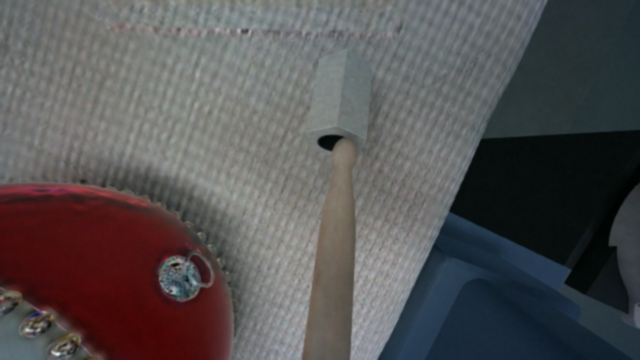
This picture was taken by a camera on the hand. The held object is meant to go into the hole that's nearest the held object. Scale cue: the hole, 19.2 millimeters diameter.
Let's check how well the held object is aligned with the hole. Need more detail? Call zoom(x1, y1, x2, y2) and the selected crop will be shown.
zoom(260, 90, 410, 240)
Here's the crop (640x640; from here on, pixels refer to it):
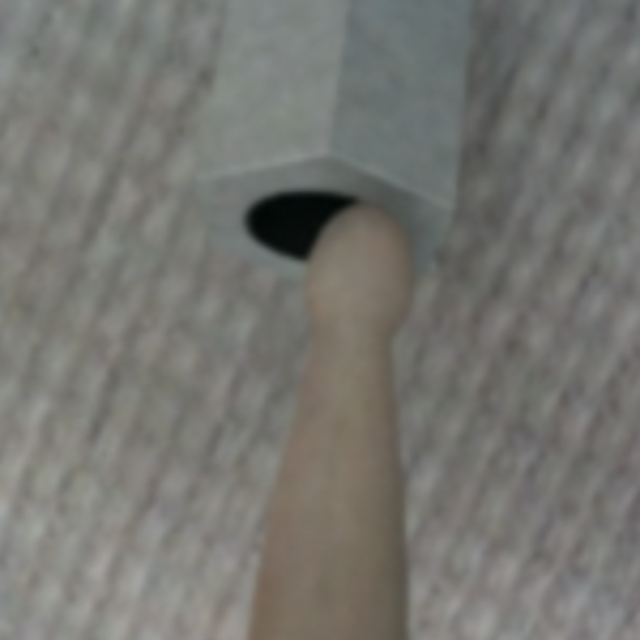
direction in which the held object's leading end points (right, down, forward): [0.13, -0.83, 0.53]
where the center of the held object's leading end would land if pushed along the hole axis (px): (368, 210)
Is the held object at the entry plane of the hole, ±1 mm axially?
yes
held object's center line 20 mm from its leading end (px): (355, 343)
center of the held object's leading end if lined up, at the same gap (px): (320, 233)
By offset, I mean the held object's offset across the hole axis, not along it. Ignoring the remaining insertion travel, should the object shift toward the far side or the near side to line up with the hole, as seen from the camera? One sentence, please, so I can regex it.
It should shift toward the far side.
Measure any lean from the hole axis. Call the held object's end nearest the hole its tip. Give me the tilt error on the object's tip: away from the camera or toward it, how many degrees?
Away from the camera, 13°
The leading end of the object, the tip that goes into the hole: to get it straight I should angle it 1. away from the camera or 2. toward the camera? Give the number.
2
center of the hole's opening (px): (321, 230)
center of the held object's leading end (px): (367, 214)
